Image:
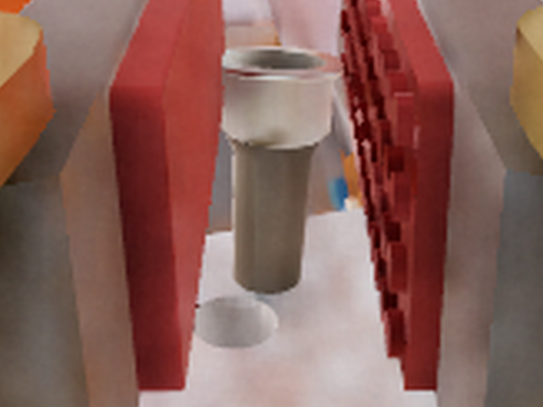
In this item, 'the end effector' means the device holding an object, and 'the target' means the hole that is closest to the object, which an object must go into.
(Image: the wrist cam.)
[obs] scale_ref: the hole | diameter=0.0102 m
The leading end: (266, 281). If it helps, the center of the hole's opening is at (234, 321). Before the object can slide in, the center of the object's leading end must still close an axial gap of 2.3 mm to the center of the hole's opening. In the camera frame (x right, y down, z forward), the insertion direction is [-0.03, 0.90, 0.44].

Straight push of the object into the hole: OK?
No. Tilt the object's back end 9° toward the camera, pivoting on its leading end. Shift the object 3.7 mm left and 5.0 mm toward the camera. Then push it straight in.
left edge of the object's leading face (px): (232, 279)
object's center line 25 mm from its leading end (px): (277, 80)
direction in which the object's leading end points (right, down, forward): [-0.05, 0.96, 0.29]
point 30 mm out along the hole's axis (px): (237, 86)
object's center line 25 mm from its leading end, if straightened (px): (272, 91)
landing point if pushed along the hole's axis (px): (265, 297)
